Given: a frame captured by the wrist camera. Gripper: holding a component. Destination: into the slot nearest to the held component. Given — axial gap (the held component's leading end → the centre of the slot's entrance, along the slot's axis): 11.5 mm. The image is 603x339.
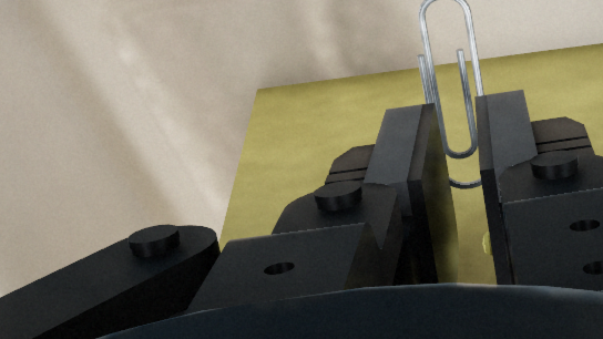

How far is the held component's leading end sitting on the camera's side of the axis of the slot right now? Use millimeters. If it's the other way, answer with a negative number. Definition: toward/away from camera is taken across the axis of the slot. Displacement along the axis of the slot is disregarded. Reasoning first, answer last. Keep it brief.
Leading end at (470, 188), slot at (527, 238)
Gap along the axis ≈ 11.5 mm
Pushed straight in, it lands at (480, 255)
Its miss has a component of 10.4 px toward the camera
Scale that way ≈ 3.84 px/mm
Offset = 10.4 / 3.84 = 2.7 mm
=> 2.7
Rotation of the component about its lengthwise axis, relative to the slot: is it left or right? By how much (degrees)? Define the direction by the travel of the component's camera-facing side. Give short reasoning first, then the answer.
Across its leading end, its midline runs from (448, 191) to (491, 185)
Matched to the slot, that would run from (448, 191) to (491, 185)
So it's rolled about 0°
=> 0°
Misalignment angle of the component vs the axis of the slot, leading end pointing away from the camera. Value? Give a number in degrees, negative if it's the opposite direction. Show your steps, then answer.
Leading end at (470, 188)
20 mm back along its center line: (449, 61)
If it were straight, that would be at (450, 60)
The difference has a component of 0.7 px toward the camera
At about 3.25 px/mm, that's 0.7 / 3.25 = 0.2 mm
Its back end leans asin(0.2 / 20) = 1° that way, so its leading end points away from the camera
=> 1
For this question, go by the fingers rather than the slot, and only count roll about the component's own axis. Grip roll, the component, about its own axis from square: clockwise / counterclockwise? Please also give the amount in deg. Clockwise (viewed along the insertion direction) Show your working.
Across its leading end, its midline runs from (448, 191) to (491, 185)
Square in the fingers, that would run from (448, 191) to (491, 185)
So it's rolled about 0°
=> 0°
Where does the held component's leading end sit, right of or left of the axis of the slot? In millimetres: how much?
7.2 mm left
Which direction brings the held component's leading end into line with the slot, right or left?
right
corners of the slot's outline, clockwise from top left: (481, 232), (571, 220), (575, 244), (483, 256)
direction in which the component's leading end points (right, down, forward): [0.13, 0.85, 0.52]
